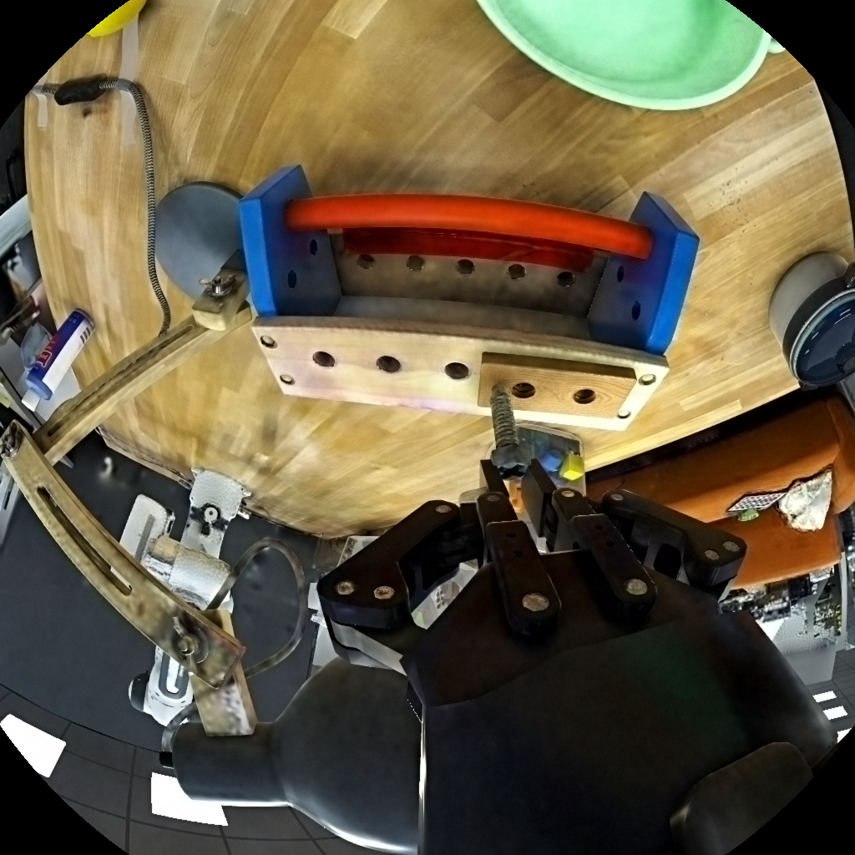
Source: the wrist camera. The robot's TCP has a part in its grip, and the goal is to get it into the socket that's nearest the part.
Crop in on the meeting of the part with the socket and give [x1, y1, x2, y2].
[410, 340, 530, 460]
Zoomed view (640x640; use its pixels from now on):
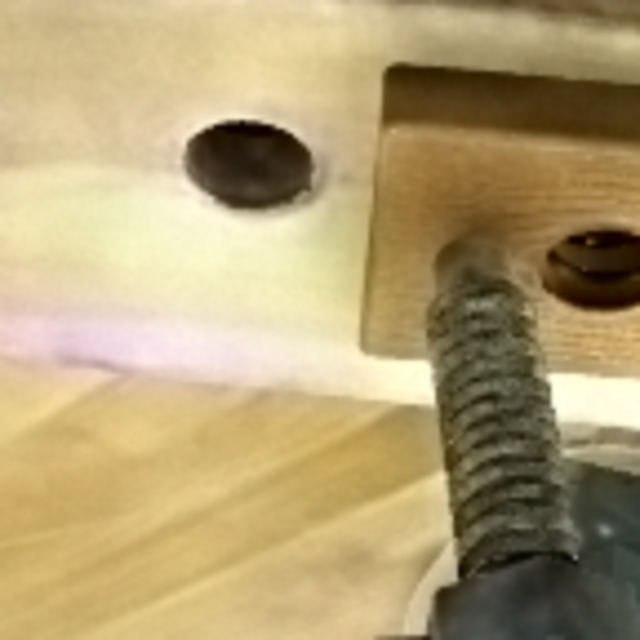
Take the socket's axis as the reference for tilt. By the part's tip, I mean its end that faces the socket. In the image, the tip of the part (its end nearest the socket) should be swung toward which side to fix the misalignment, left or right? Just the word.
right
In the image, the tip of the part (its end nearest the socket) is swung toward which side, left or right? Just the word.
left
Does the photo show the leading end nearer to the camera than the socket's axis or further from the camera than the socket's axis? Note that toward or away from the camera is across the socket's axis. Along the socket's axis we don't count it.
Nearer
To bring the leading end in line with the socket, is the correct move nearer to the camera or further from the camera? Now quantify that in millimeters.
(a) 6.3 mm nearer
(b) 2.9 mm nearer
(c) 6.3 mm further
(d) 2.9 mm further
c
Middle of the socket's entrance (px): [604, 272]
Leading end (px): [471, 259]
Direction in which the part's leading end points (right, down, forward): [0.00, -0.82, 0.57]
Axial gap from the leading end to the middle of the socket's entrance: 3.3 mm
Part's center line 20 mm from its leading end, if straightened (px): [466, 422]
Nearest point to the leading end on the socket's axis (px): [605, 297]
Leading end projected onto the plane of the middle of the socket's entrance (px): [471, 234]
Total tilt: 8 degrees
